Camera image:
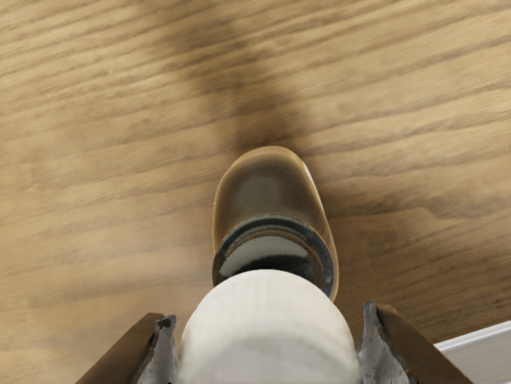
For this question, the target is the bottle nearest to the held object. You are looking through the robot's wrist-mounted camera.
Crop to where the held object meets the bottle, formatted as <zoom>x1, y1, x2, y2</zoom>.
<zoom>90, 114, 360, 384</zoom>
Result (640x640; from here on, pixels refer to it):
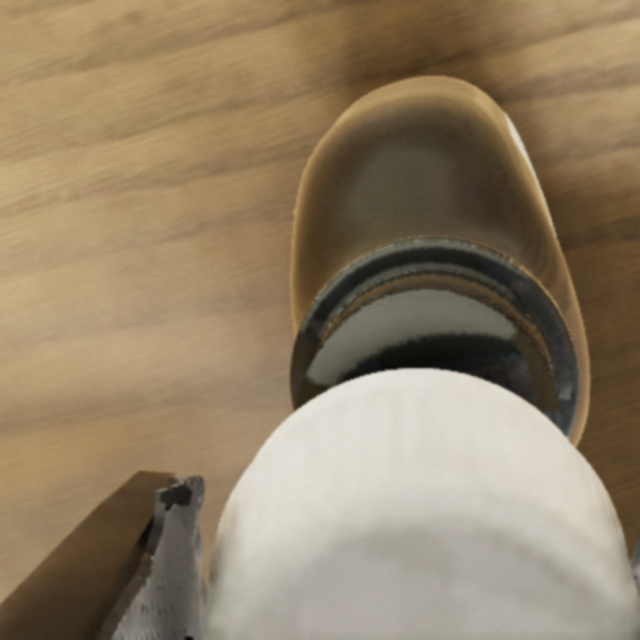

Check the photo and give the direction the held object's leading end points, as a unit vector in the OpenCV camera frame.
[-0.01, -0.21, 0.98]

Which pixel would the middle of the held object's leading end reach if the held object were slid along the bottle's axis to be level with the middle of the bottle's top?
(425, 470)

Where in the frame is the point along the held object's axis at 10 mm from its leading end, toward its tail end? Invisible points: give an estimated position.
(421, 607)

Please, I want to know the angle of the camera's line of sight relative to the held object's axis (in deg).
27°

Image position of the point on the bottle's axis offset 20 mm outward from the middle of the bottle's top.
(415, 514)

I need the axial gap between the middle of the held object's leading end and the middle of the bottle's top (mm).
16 mm

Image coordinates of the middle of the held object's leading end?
(416, 540)

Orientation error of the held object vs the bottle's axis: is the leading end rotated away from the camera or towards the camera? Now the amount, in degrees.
towards, 4°

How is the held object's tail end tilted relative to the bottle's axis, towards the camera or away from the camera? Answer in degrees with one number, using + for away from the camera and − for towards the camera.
4

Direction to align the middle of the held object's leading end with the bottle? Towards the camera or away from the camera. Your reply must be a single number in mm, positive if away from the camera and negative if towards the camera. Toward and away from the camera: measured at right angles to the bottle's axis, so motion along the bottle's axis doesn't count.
-4

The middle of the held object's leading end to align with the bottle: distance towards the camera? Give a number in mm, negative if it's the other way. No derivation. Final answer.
4

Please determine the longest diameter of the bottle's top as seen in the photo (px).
269 px

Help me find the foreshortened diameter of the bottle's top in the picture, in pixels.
254 px

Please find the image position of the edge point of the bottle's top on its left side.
(293, 411)

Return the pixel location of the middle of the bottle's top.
(426, 429)

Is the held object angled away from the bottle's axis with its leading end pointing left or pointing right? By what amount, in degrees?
left, 5°

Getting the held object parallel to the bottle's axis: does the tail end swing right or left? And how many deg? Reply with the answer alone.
left, 5°
